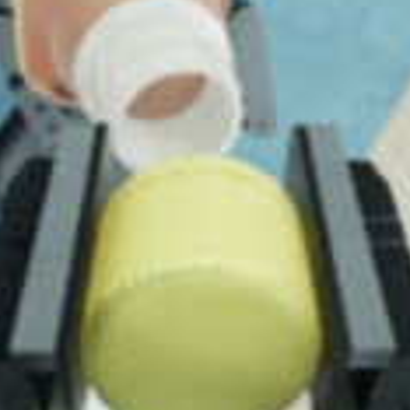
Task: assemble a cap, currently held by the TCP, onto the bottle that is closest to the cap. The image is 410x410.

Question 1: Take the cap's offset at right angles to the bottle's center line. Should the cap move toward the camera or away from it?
toward
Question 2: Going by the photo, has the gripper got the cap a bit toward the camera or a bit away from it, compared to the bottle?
A bit away from the camera, 3.5 mm.
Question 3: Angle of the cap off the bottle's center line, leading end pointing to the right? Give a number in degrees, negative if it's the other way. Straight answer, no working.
14
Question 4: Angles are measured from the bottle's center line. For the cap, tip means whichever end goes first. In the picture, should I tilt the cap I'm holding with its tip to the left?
Yes
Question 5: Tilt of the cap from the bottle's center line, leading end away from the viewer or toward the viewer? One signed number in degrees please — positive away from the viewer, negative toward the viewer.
5
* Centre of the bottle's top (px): (179, 124)
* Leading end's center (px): (199, 236)
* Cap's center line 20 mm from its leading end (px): (201, 353)
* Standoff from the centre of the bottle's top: 23.3 mm
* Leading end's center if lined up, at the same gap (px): (215, 209)
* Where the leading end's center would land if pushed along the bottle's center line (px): (165, 147)
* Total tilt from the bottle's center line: 15°
